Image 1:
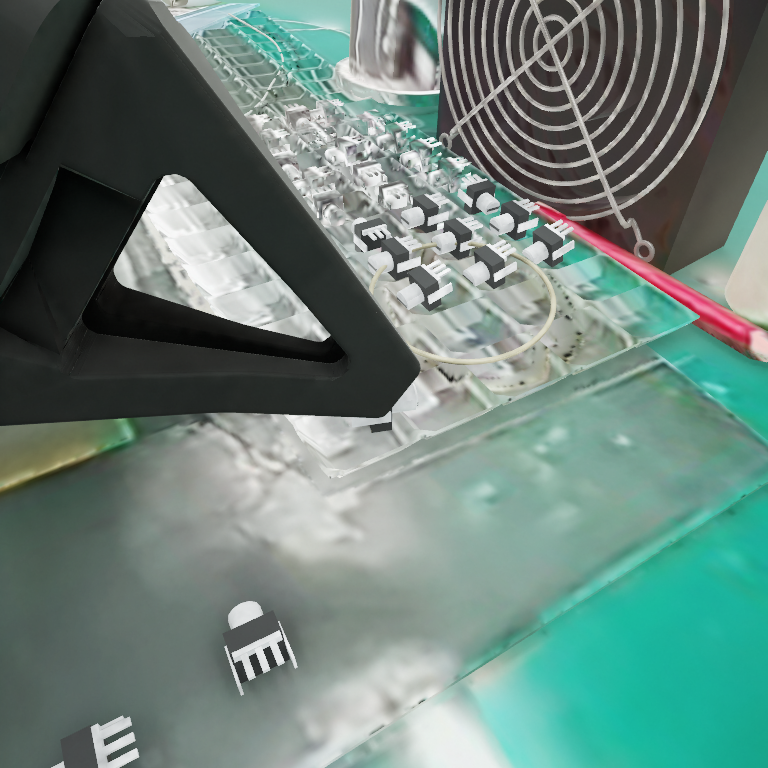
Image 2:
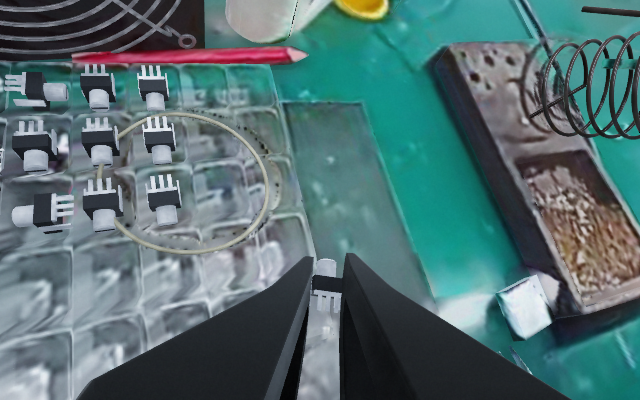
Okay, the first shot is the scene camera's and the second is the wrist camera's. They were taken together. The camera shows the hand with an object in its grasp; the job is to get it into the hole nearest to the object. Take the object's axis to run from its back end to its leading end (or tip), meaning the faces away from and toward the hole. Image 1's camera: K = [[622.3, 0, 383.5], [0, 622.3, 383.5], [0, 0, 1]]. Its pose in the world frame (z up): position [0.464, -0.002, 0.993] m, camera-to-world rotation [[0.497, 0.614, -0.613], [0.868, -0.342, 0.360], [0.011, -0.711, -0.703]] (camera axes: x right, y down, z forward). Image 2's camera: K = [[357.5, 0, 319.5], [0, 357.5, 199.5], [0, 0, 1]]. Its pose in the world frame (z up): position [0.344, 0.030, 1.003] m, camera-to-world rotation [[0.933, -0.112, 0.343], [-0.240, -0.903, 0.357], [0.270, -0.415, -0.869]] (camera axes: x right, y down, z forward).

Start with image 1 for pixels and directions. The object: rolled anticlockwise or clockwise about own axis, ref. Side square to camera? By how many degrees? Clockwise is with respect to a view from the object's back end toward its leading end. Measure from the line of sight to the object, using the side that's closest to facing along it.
10 deg anticlockwise
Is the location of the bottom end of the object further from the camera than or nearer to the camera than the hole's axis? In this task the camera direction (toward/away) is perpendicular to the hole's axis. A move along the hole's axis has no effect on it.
Nearer
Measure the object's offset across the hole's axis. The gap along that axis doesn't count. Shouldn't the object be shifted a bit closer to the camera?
No
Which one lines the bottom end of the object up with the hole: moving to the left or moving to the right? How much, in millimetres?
5 mm left
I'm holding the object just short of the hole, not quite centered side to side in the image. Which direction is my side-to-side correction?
Leftward.
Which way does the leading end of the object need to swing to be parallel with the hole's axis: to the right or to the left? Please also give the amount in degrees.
1 deg left
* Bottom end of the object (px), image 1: [377, 415]
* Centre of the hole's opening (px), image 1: [356, 430]
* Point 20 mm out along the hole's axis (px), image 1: [354, 369]
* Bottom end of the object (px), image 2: [321, 289]
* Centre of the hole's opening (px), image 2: [300, 305]
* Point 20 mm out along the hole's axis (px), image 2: [315, 295]
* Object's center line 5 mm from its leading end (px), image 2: [325, 286]
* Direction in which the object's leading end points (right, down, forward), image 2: [-0.27, 0.40, 0.87]
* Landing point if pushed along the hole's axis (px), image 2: [313, 295]
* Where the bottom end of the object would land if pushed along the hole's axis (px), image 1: [377, 442]
